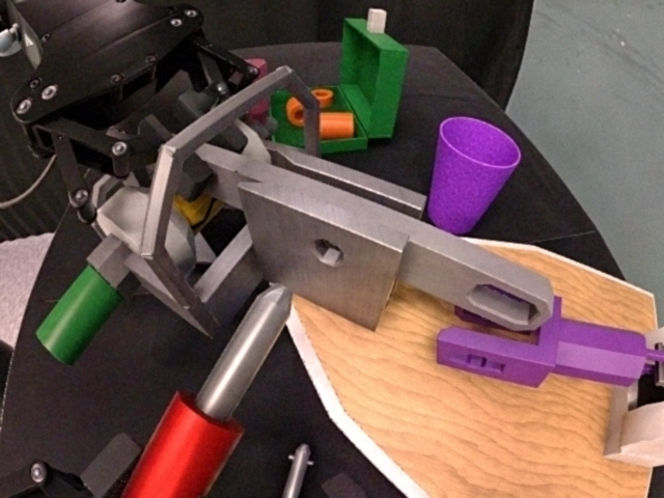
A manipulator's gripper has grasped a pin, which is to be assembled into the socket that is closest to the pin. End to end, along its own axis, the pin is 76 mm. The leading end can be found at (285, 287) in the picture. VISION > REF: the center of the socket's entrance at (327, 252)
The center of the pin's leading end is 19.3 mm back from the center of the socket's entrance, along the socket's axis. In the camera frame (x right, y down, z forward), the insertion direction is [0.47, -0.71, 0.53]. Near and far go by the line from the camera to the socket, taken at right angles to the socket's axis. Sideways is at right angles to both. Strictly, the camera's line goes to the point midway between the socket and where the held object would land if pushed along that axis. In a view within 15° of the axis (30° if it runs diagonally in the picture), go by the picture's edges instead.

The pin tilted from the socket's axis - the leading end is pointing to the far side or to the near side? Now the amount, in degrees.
Near side, 10 degrees

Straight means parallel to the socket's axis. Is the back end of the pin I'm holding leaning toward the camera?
No.

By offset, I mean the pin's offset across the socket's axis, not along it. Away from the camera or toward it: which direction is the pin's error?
Toward the camera.

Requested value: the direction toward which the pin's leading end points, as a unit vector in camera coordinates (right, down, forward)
[0.47, -0.80, 0.37]

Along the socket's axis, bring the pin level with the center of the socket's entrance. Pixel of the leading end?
(325, 230)
